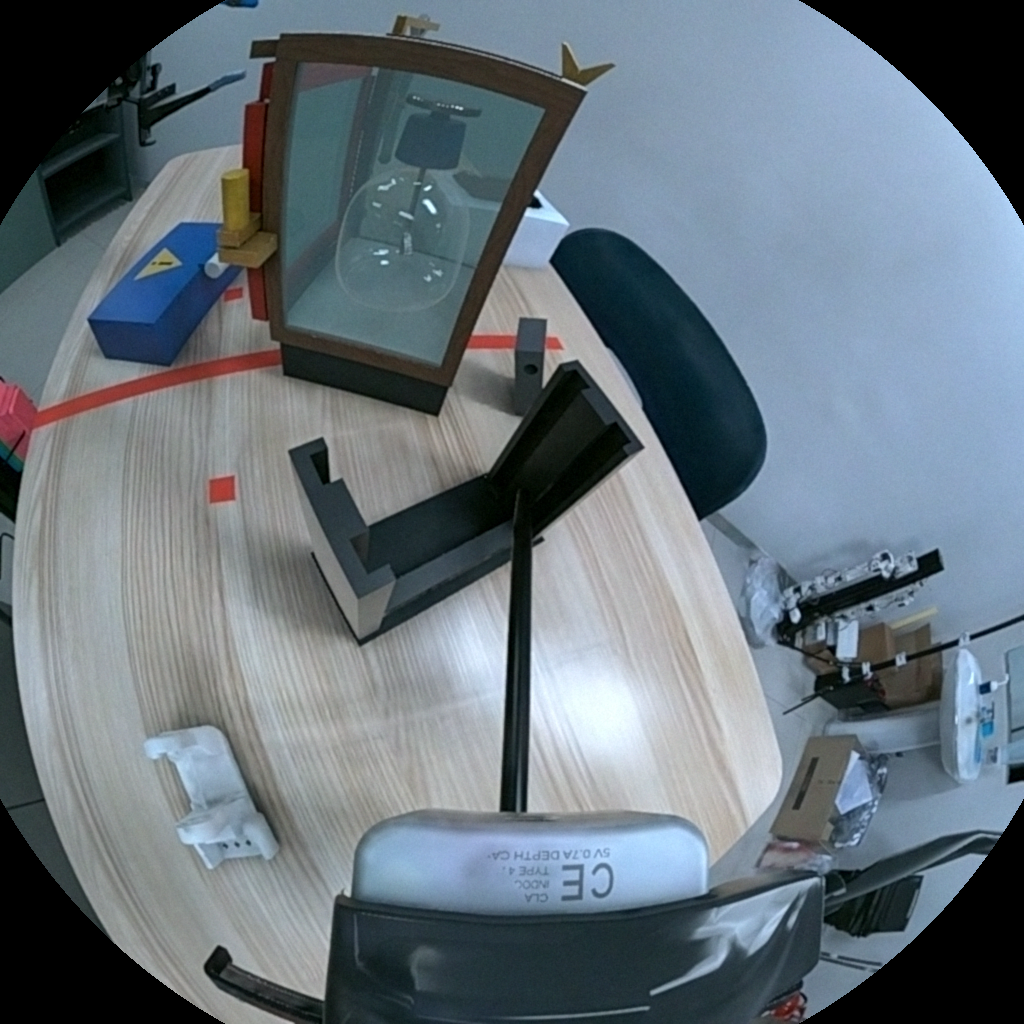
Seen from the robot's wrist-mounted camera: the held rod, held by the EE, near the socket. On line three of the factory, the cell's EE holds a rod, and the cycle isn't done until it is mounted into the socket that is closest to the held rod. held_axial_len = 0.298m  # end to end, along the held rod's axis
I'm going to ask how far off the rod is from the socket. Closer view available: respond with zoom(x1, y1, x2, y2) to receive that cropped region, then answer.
zoom(390, 340, 640, 590)
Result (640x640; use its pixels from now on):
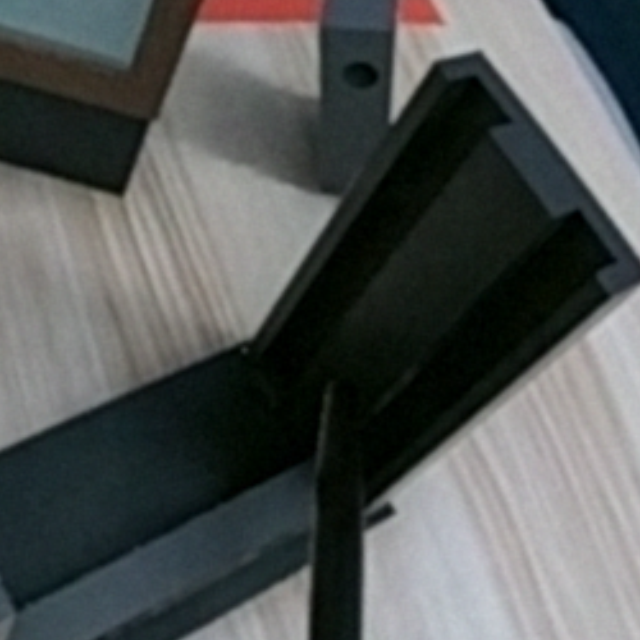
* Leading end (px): (342, 384)
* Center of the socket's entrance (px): (360, 75)
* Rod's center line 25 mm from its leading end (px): (340, 464)
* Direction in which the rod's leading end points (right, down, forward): [0.04, -0.76, 0.65]
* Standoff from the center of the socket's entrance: 101.7 mm
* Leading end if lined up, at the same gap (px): (327, 370)
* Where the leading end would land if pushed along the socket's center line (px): (372, 90)
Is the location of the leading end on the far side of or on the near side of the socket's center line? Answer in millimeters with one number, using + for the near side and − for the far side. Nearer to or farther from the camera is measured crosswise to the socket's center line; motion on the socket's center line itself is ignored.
-5.6
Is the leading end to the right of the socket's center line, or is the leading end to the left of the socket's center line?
Right
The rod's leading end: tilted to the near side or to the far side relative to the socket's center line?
Far side
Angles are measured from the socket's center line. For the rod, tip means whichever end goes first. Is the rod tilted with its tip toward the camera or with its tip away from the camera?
It's tilted 13.7° with its tip away from the camera.
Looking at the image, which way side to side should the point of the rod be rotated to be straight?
Right
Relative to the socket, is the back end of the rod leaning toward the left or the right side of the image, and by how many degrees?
Toward the right side, 3.2 degrees
